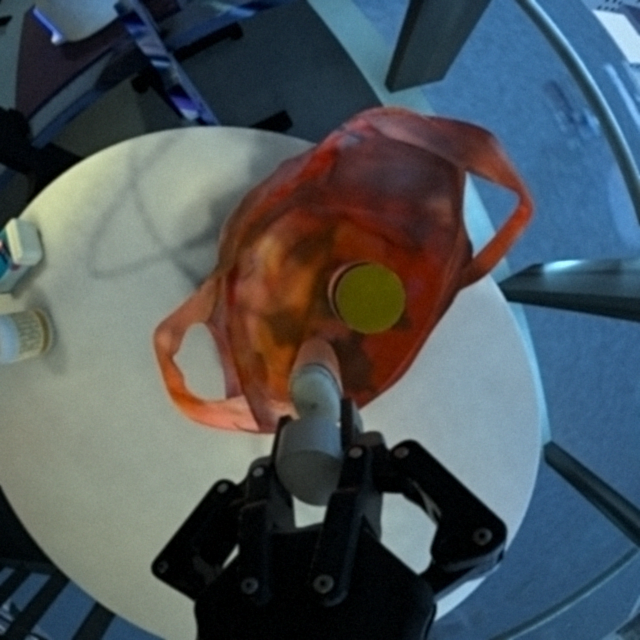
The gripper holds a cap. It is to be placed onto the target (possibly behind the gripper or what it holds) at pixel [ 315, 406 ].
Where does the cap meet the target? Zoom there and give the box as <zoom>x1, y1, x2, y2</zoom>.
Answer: <zoom>240, 370, 390, 520</zoom>
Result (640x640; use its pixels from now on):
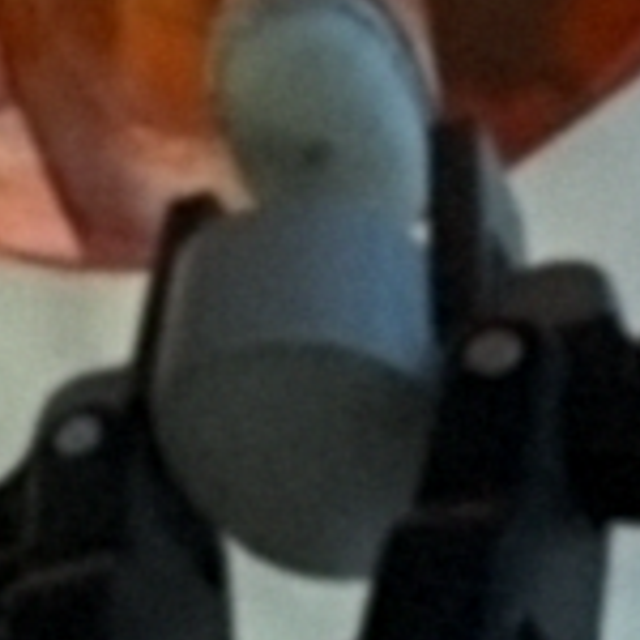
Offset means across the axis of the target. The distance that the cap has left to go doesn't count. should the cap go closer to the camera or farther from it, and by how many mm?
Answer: closer to the camera, 8.3 mm
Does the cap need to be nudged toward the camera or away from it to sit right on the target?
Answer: Toward it
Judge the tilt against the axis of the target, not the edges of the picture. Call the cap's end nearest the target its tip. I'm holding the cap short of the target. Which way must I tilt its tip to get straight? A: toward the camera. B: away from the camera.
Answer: B
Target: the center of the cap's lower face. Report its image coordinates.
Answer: [331, 337]
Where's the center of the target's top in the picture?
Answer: [322, 157]
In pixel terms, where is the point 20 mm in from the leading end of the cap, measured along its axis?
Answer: [326, 471]
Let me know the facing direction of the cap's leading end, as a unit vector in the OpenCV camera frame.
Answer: [0.02, -0.40, 0.92]
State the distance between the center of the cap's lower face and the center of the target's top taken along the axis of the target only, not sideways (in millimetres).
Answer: 34.9 mm
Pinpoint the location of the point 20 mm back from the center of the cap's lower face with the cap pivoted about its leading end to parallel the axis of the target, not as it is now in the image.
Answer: [327, 432]
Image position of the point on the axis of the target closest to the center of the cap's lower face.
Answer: [313, 273]
